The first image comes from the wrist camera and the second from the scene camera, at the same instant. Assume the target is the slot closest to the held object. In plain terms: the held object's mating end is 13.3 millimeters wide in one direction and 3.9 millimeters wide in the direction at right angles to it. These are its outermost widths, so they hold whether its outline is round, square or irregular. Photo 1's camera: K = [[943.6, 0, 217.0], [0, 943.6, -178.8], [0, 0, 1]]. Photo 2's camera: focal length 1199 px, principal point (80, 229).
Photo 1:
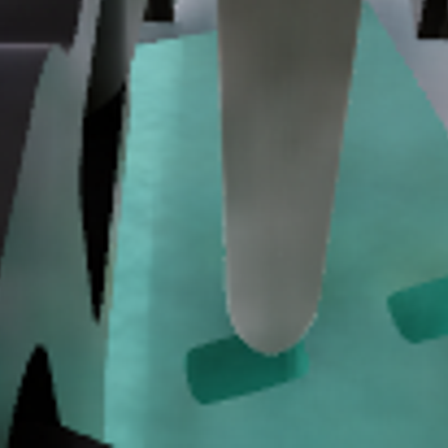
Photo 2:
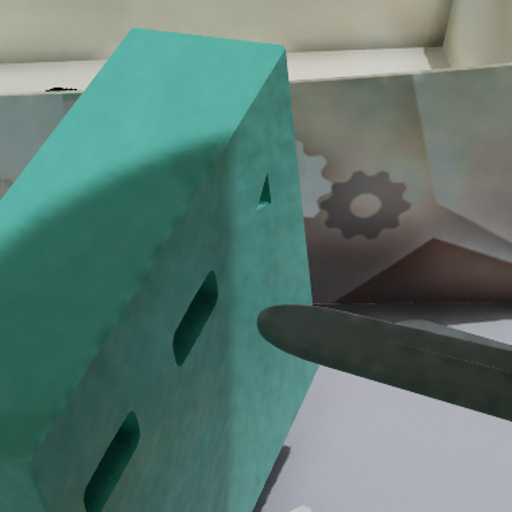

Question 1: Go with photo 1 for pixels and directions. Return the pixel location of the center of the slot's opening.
(247, 362)

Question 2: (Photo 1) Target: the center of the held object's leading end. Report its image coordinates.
(270, 345)

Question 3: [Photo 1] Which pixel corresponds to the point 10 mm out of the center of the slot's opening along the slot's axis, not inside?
(248, 323)

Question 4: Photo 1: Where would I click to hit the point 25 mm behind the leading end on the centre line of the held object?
(275, 224)

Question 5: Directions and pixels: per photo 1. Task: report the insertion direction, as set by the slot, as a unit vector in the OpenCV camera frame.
[0.00, 0.86, 0.52]

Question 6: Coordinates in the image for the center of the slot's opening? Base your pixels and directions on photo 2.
(196, 317)

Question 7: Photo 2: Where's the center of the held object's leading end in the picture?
(257, 318)

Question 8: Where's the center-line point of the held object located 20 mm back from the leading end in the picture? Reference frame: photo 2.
(376, 349)

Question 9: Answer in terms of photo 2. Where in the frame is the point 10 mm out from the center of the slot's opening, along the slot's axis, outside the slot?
(249, 330)

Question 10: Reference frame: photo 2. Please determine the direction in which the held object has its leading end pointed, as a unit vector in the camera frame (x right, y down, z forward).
[-0.87, -0.21, 0.44]

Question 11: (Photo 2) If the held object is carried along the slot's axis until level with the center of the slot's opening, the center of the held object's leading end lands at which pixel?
(188, 302)

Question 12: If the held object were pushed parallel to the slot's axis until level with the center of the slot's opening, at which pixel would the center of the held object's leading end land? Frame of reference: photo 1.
(267, 395)

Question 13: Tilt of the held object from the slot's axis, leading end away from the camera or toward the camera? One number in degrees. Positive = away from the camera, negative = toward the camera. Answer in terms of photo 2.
-1

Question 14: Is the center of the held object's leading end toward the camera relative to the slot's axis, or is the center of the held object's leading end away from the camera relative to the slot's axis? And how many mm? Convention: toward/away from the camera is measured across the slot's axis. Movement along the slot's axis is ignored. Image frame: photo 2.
5.0 mm toward

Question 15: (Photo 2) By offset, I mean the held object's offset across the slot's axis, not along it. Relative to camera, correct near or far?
Far

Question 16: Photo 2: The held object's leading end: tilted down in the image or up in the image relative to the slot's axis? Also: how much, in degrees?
2° up

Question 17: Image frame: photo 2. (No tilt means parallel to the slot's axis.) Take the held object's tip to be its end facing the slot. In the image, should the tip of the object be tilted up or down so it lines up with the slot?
down

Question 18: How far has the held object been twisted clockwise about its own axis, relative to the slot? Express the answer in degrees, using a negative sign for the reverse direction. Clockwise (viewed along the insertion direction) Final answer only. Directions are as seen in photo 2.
15
